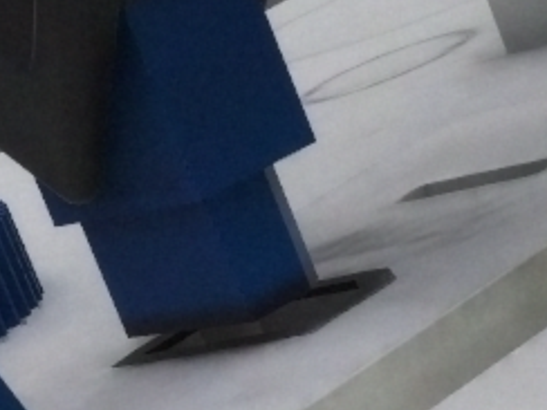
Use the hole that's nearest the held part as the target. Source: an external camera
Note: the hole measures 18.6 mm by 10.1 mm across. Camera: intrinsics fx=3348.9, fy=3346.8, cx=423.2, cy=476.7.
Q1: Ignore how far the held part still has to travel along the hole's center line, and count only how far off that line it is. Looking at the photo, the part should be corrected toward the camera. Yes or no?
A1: No
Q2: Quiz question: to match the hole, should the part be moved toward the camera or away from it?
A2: Away from it
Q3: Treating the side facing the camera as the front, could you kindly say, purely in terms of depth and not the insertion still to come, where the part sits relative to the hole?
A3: In front of it
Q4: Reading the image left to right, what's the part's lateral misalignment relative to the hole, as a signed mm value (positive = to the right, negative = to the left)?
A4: -1.8 mm
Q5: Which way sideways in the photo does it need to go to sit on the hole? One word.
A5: right
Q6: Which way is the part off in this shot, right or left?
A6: It's off to the left.
